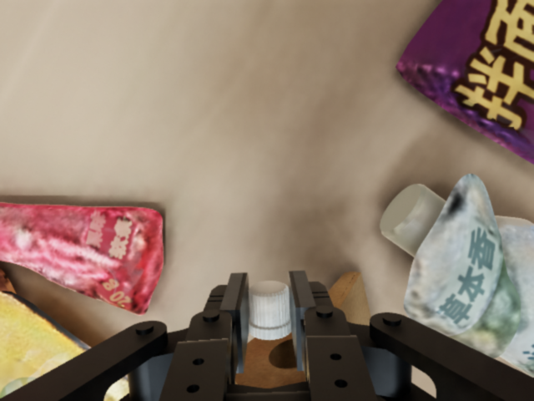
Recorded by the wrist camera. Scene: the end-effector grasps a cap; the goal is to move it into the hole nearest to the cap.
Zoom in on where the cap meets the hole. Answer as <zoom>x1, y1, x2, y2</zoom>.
<zoom>170, 211, 360, 401</zoom>
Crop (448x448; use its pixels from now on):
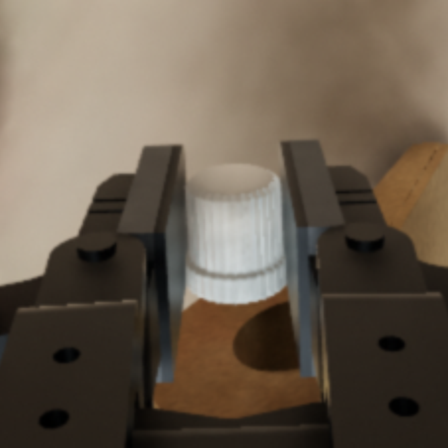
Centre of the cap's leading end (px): (237, 279)
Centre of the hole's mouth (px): (292, 332)
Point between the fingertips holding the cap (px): (233, 212)
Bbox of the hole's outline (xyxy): [233, 298, 352, 371]
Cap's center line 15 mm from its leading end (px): (234, 195)
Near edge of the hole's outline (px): (303, 367)
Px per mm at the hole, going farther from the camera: 3.1
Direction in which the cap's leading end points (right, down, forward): [0.04, 0.99, 0.14]
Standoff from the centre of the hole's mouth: 0.015 m
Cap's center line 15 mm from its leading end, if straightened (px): (215, 198)
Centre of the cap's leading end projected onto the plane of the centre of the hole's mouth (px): (257, 356)
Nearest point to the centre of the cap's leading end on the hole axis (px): (272, 257)
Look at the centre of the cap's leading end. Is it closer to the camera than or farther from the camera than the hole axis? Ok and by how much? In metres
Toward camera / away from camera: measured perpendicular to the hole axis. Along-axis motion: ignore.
Closer, 0.004 m
